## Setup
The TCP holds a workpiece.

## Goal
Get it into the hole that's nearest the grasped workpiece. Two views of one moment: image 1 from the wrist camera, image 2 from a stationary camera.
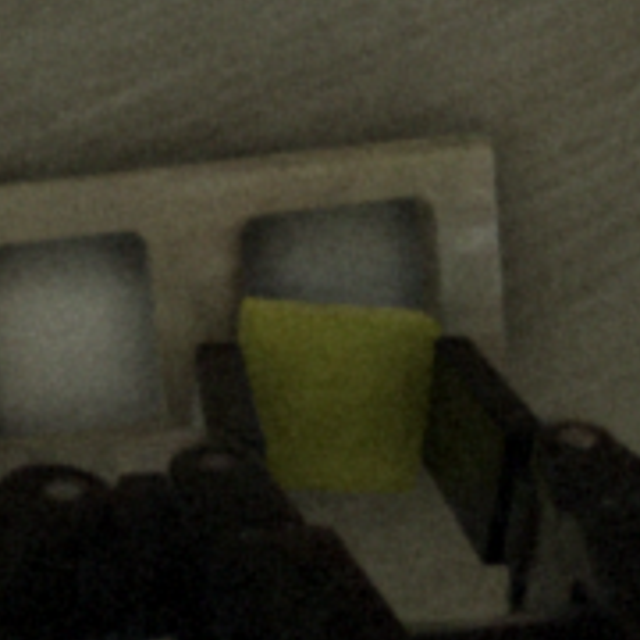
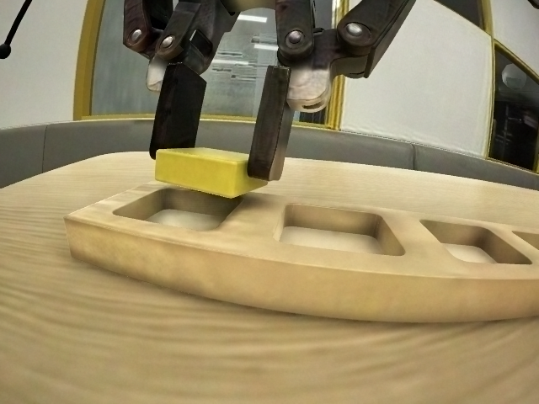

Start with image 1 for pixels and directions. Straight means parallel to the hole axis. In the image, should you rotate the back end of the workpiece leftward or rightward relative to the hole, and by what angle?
Rightward, 2.7°
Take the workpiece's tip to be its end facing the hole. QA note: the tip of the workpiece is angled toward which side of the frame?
Right
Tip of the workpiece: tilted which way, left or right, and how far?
2.7° to the right
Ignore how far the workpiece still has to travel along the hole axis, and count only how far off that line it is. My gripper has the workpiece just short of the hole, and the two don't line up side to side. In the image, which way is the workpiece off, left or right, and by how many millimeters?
Left, 5.4 mm
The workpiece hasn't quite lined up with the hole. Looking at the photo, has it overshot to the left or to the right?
It has overshot to the left.
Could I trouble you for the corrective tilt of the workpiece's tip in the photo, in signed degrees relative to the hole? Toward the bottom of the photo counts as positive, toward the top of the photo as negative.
+2.6°
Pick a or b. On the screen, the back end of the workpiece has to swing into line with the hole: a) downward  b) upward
b
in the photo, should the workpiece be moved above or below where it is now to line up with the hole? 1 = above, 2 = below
1
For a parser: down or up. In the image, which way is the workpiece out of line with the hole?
down
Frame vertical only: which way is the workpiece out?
Toward the bottom
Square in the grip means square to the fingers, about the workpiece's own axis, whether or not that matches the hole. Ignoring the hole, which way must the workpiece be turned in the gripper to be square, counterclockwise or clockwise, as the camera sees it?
It must be turned counterclockwise in the gripper.
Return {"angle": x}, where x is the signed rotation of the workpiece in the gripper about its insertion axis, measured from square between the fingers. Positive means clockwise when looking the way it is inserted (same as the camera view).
{"angle": 5.9}
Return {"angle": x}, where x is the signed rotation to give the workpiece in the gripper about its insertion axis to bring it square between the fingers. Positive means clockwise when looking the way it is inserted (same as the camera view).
{"angle": -5.9}
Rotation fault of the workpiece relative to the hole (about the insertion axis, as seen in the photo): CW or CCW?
CW
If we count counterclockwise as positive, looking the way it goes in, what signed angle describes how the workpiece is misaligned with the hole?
-11.2°
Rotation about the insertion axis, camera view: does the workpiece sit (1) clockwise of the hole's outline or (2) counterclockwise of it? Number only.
1
